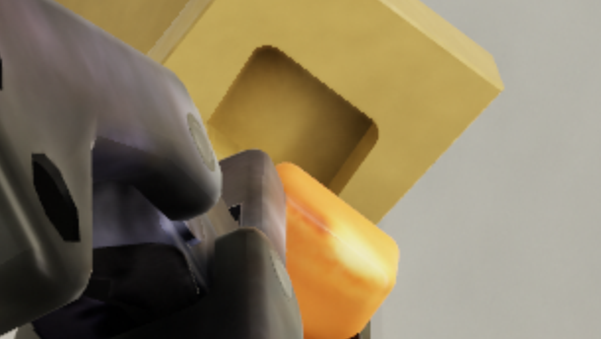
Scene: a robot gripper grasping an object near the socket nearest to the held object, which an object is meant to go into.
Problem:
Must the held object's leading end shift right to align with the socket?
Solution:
no
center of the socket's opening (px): [291, 132]
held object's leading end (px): [313, 237]
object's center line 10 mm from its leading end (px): [309, 275]
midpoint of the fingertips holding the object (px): [246, 293]
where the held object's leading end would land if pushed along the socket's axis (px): [306, 132]
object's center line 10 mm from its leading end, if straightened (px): [315, 276]
